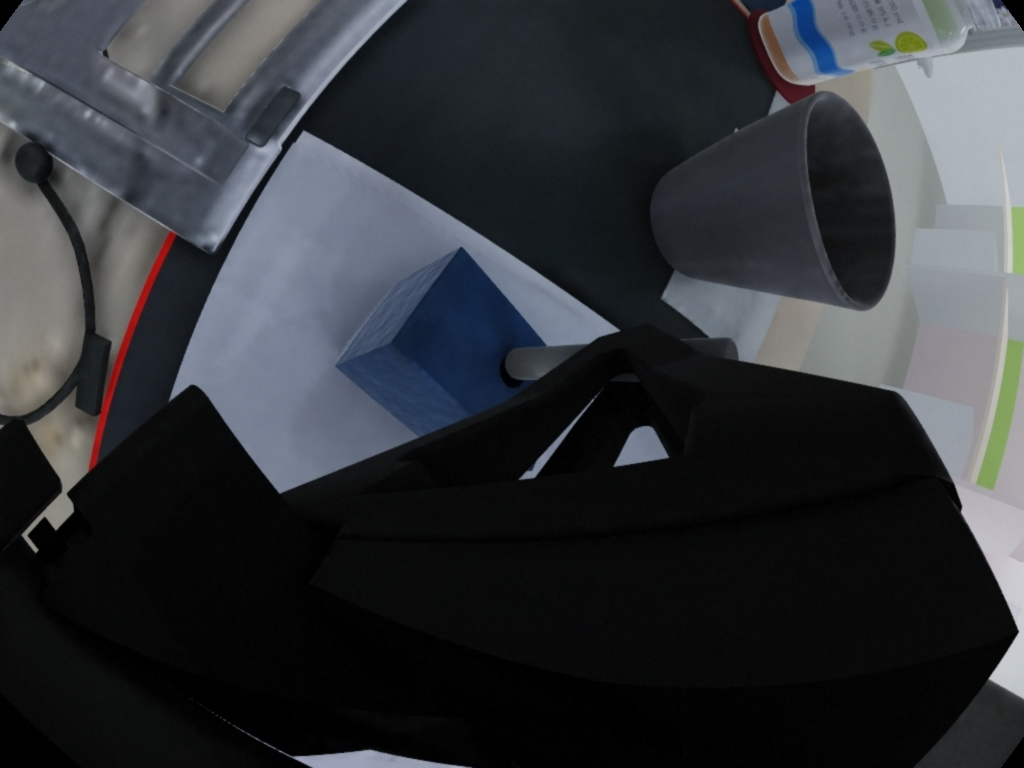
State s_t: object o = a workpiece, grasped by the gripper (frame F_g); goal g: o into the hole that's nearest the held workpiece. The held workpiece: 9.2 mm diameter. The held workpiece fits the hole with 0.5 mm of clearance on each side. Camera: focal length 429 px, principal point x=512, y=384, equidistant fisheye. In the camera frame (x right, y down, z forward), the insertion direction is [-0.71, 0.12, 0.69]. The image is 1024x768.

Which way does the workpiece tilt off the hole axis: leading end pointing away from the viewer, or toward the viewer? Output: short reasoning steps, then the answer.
Leading end at x=515, y=363
10 mm back along its center line: x=539, y=363
If it were straight, that would be at x=541, y=358
The difference has a component of 2.7 px toward the viewer
At about 2.29 px/mm, that's 2.7 / 2.29 = 1.2 mm
Its tail end leans asin(1.2 / 10) = 7° that way, so its leading end points away from the viewer
So: Away
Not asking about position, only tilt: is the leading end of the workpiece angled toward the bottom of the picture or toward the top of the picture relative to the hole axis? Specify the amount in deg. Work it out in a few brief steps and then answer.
Leading end at x=515, y=363
10 mm back along its center line: x=539, y=363
If it were straight, that would be at x=541, y=358
The difference has a component of 4.3 px toward the bottom of the picture
At about 3.6 px/mm, that's 4.3 / 3.6 = 1.2 mm
Its tail end leans asin(1.2 / 10) = 7° that way, so its leading end points toward the top of the picture
So: 7 deg up
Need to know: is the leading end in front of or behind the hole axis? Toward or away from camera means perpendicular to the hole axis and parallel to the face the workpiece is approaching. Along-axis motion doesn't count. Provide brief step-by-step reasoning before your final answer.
Leading end at x=515, y=363, hole at x=512, y=371
Gap along the axis ≈ 0.8 mm
Pushed straight in, it lands at x=513, y=364
Its miss has a component of 3.1 px away from the viewer
Scale that way ≈ 2.33 px/mm
Offset = 3.1 / 2.33 = 1.3 mm
So: Behind
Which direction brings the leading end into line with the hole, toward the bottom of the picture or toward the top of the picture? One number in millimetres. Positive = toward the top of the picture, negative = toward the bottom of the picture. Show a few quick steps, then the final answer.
Leading end at x=515, y=363, hole at x=512, y=371
Gap along the axis ≈ 0.8 mm
Pushed straight in, it lands at x=513, y=364
Its miss has a component of 6.7 px toward the top of the picture
Scale that way ≈ 3.39 px/mm
Offset = 6.7 / 3.39 = 2.0 mm
So: -2.0
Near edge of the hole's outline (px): x=500, y=373
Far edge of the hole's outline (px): x=523, y=368
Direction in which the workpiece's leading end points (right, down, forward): [-0.65, -0.02, 0.76]
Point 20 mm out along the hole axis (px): x=566, y=360
